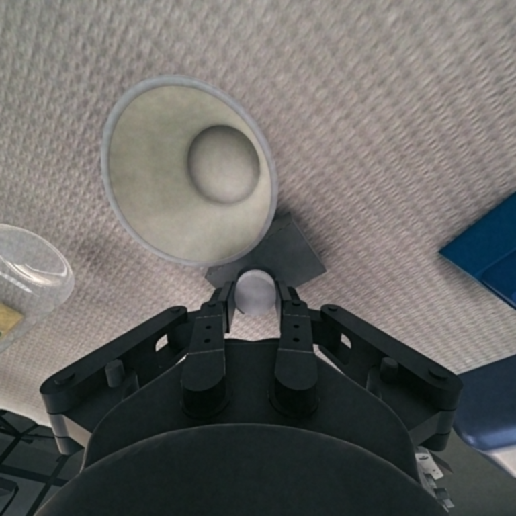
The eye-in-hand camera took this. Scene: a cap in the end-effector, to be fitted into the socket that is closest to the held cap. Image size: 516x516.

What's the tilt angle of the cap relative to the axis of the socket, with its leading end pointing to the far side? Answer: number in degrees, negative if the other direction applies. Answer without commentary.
+19
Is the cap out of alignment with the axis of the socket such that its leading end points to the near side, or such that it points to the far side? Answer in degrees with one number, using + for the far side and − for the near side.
+19
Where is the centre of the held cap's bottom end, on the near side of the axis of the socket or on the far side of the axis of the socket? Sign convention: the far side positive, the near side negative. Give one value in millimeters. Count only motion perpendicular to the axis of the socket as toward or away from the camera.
+0.4
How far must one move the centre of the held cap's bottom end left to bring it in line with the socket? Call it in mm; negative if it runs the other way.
-0.1
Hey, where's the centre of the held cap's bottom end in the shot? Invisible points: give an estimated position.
(255, 288)
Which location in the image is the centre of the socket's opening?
(256, 281)
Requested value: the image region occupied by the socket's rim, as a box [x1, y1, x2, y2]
[236, 264, 276, 296]
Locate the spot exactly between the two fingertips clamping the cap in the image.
(255, 295)
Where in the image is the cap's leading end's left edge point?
(236, 286)
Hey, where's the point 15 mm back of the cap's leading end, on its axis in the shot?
(255, 295)
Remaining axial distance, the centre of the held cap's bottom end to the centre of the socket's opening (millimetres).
8.8 mm
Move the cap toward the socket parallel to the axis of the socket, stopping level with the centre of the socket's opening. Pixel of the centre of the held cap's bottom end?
(256, 281)
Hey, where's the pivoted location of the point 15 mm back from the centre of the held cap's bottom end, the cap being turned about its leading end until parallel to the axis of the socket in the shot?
(254, 301)
